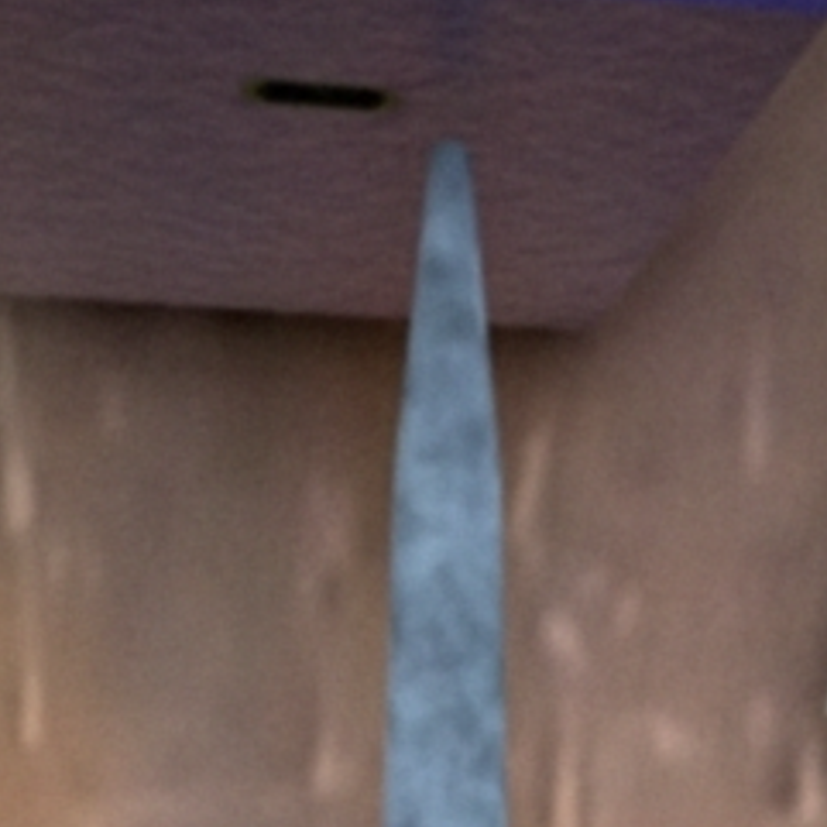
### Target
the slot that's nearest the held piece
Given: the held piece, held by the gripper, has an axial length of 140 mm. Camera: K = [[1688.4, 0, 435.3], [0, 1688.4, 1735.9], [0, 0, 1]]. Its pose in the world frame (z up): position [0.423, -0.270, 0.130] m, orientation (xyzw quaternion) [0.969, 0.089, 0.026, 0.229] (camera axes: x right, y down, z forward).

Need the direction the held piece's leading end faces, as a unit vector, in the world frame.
[-0.18, 0.97, -0.17]

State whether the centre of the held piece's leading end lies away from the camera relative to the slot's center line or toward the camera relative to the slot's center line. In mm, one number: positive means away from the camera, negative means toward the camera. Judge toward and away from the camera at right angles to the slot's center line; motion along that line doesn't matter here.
0

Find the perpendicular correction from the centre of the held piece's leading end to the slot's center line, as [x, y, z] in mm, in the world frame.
[-5.5, -0.9, -0.4]

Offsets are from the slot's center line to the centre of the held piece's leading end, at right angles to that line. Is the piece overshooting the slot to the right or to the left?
right

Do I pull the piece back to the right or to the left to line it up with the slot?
left

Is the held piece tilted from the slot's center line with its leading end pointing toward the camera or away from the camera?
away

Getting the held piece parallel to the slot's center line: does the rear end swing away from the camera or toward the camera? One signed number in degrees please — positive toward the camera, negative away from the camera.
-10

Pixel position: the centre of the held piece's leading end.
[449, 152]

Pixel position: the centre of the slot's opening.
[320, 95]

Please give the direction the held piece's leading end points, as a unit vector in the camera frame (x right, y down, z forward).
[0.00, -0.96, -0.29]

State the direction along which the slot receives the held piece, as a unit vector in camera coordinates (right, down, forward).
[0.02, -0.89, -0.45]

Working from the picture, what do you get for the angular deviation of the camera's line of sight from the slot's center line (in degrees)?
73°

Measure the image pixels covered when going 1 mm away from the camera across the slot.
9.8

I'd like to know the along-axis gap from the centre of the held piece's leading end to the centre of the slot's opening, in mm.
2 mm
